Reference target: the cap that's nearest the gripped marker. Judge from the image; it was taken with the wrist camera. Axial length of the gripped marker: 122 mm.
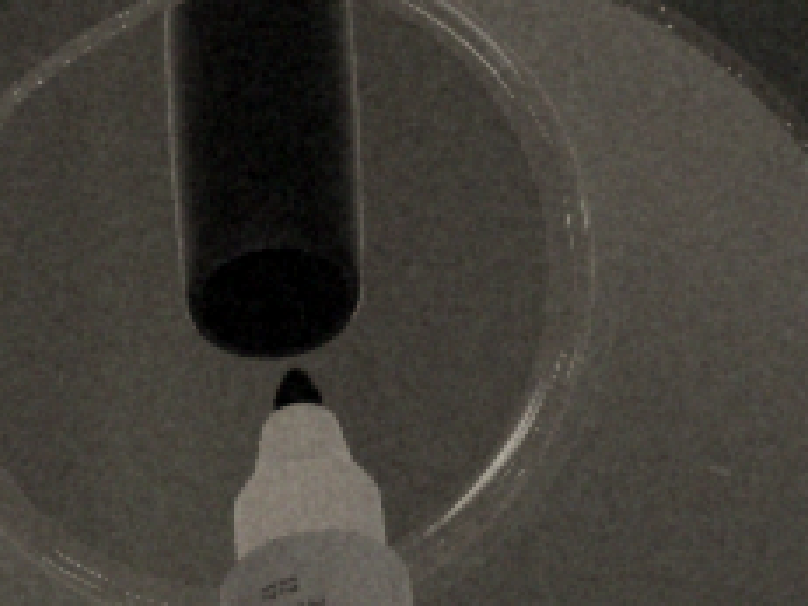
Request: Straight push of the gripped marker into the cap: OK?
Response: Yes. It's lined up and straight, so slide it straight in.
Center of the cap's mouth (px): [273, 301]
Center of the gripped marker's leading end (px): [295, 372]
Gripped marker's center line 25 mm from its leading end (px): [315, 598]
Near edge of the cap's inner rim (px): [270, 247]
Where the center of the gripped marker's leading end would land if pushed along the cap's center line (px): [290, 295]
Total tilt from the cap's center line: 2°
